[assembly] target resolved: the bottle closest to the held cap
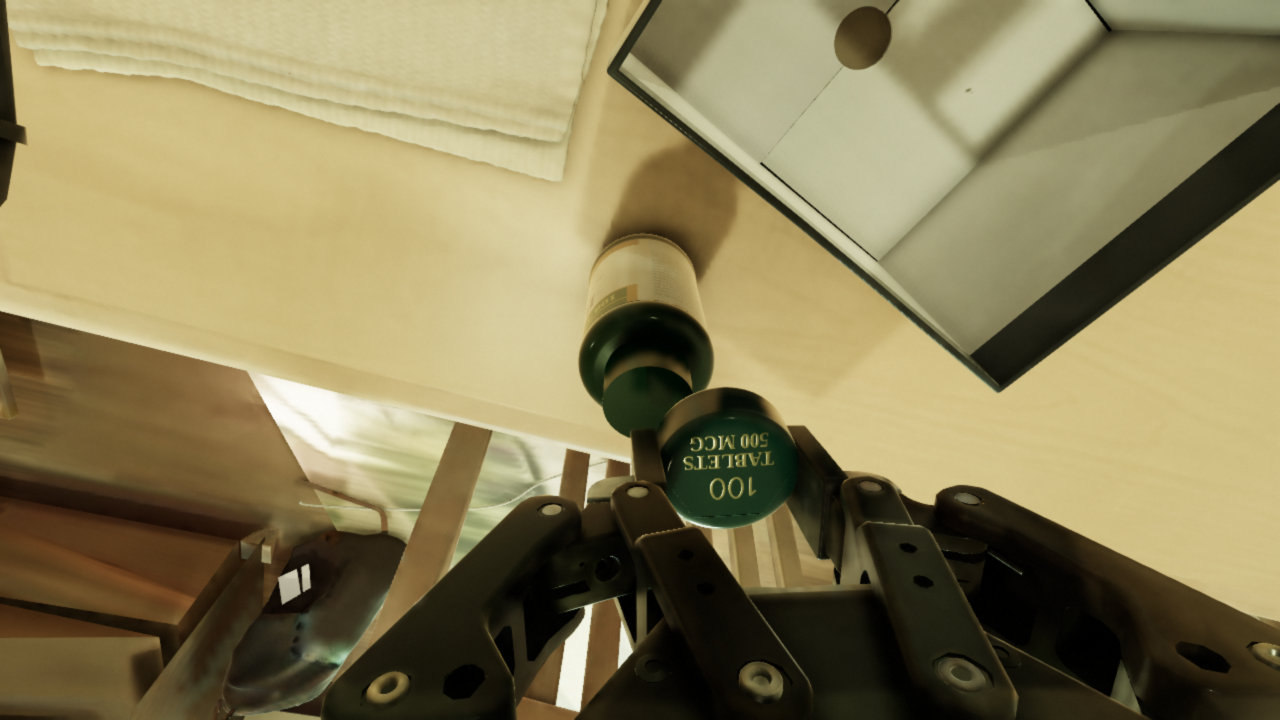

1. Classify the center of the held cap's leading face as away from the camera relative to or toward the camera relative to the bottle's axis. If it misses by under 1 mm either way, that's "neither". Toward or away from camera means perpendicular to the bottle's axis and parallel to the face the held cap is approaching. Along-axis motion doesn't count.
neither

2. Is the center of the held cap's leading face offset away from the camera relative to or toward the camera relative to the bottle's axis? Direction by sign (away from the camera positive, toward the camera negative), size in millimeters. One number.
0

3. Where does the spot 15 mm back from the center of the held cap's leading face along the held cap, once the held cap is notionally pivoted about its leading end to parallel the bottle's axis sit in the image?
x=727, y=480

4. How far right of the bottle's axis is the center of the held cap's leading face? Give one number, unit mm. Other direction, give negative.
21

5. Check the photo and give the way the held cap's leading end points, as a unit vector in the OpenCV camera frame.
[-0.01, -0.44, 0.90]

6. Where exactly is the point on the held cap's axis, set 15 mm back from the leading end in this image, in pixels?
x=728, y=475

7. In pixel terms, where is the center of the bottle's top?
x=648, y=405

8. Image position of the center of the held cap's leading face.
x=720, y=444

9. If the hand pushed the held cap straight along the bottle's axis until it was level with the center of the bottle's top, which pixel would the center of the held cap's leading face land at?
x=710, y=397

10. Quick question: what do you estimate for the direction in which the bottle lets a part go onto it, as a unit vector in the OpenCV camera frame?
[-0.02, -0.53, 0.85]

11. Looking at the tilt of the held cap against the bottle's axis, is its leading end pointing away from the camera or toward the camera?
away

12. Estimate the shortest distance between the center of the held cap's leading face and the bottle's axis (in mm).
21 mm
